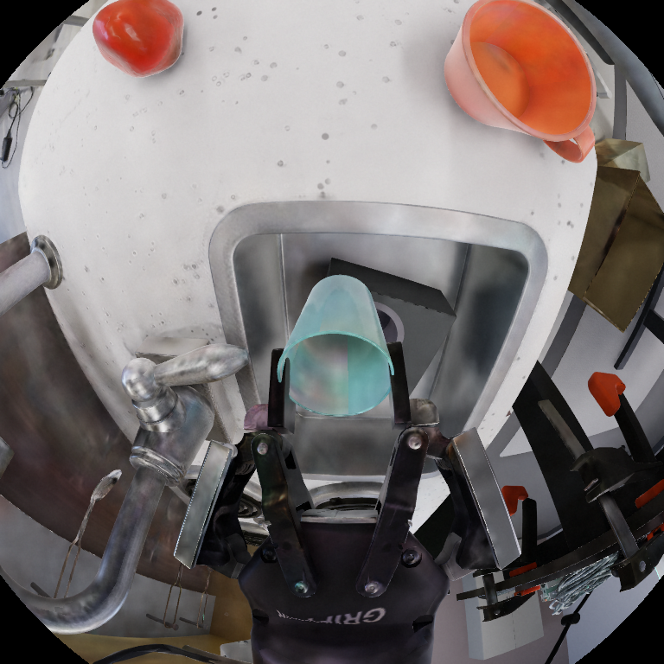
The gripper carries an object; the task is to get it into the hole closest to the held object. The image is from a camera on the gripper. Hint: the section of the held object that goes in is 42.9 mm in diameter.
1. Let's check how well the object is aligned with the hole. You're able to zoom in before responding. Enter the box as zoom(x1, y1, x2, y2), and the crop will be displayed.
zoom(160, 180, 410, 430)
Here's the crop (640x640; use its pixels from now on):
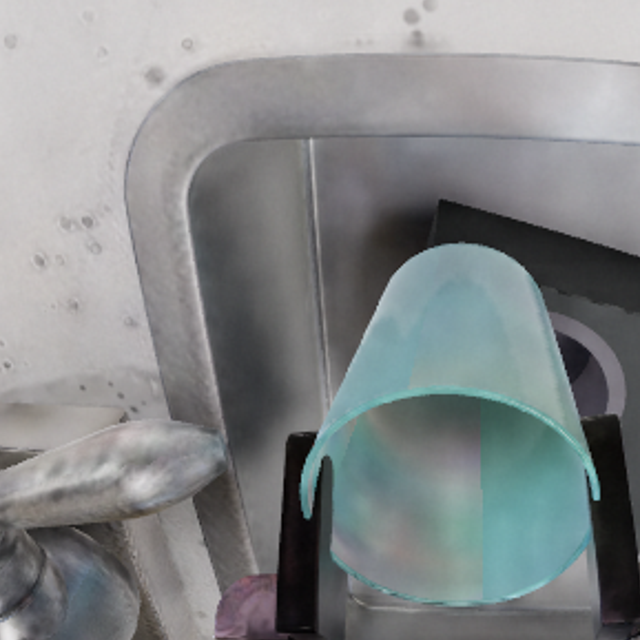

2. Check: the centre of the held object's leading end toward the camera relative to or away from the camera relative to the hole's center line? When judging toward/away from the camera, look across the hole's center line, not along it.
Toward

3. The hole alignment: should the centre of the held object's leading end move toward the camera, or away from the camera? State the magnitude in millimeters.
Away, 28.8 mm

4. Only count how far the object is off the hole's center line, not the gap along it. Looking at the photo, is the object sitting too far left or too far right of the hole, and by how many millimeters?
Too far left, 13.6 mm

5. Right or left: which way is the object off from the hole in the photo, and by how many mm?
Left, 13.6 mm

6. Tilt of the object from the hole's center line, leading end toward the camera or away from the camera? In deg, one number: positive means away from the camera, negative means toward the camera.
1

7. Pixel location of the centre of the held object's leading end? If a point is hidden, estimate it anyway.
(462, 317)

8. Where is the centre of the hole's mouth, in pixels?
(521, 401)

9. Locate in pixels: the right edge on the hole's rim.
(608, 398)

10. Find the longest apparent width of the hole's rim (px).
175 px

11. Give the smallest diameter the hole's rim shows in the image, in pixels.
141 px

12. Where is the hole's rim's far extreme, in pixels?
(521, 468)

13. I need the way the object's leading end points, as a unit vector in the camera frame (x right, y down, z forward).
[0.05, -0.55, 0.84]

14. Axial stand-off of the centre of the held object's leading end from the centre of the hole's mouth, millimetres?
5.6 mm

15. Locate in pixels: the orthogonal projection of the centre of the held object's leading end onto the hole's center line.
(522, 414)

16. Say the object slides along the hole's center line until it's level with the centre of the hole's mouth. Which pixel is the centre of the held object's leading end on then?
(463, 305)
